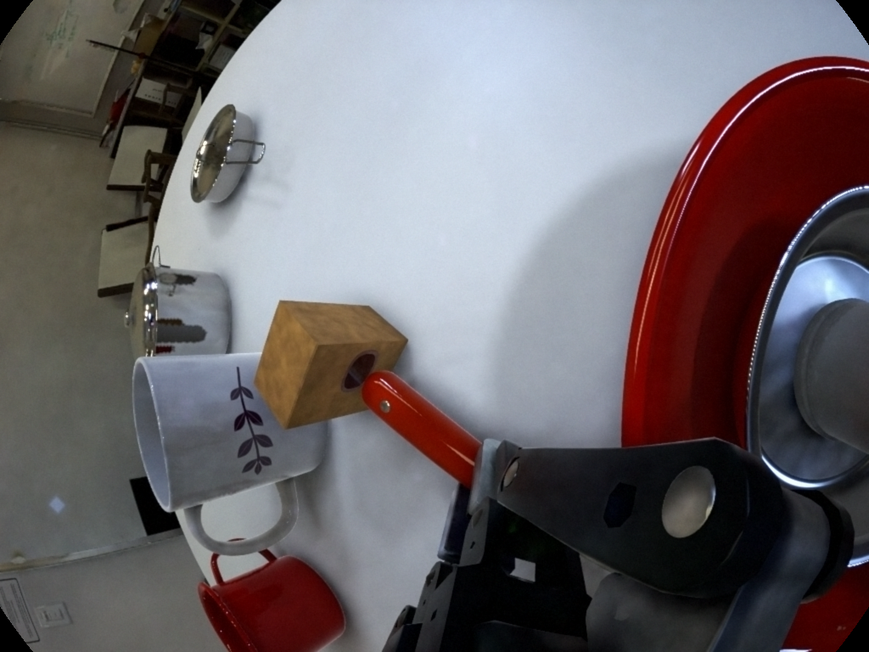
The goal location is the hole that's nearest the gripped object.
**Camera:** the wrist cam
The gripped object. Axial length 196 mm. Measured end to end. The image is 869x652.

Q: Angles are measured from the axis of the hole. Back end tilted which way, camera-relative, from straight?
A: Toward the camera.

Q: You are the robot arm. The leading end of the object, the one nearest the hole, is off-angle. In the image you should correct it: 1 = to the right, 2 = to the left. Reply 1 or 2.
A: 1
